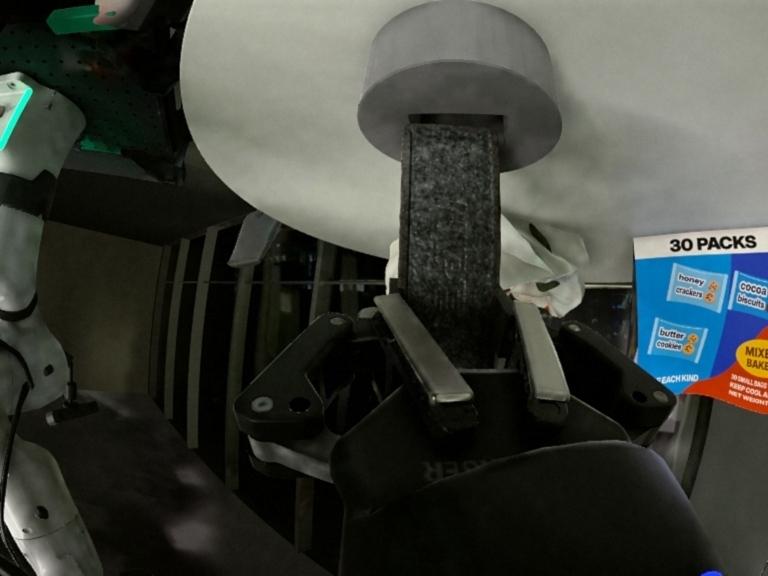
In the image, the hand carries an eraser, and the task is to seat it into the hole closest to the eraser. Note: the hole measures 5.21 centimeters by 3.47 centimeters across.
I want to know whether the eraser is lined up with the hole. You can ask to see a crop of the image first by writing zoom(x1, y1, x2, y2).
zoom(270, 40, 610, 380)
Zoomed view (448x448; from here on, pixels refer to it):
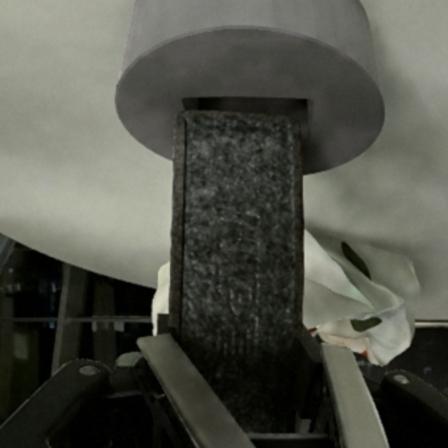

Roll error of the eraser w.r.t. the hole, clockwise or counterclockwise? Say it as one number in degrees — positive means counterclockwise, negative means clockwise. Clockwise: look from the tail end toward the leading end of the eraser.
-11

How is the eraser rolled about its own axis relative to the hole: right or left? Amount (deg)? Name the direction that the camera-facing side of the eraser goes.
Right, 11°

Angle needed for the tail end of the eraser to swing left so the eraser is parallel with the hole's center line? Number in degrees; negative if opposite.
3

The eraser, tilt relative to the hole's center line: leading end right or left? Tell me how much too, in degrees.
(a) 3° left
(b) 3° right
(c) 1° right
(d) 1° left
a

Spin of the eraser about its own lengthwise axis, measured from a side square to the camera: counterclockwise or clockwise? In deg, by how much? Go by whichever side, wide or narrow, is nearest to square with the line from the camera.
Clockwise, 6°

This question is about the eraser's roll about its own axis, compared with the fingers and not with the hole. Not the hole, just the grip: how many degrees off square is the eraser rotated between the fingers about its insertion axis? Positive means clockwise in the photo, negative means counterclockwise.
-5°

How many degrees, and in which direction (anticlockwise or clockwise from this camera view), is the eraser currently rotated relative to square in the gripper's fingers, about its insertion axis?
5°, anticlockwise

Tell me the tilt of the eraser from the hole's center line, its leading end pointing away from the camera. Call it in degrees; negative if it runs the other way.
-8

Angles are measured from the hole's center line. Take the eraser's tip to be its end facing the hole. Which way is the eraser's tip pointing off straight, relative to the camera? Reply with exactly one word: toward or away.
toward

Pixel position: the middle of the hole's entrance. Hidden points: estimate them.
(249, 121)

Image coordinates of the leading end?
(234, 127)

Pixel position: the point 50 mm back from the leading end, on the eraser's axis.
(234, 244)

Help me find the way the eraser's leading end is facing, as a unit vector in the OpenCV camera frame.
[0.04, -1.00, -0.02]

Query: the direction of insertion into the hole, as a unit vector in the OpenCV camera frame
[0.11, -0.99, 0.11]

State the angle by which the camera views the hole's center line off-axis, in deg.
56°

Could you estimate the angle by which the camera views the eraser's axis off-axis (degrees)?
65°

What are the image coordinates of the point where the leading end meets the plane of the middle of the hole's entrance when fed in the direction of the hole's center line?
(234, 119)

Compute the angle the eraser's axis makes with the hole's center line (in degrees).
9°
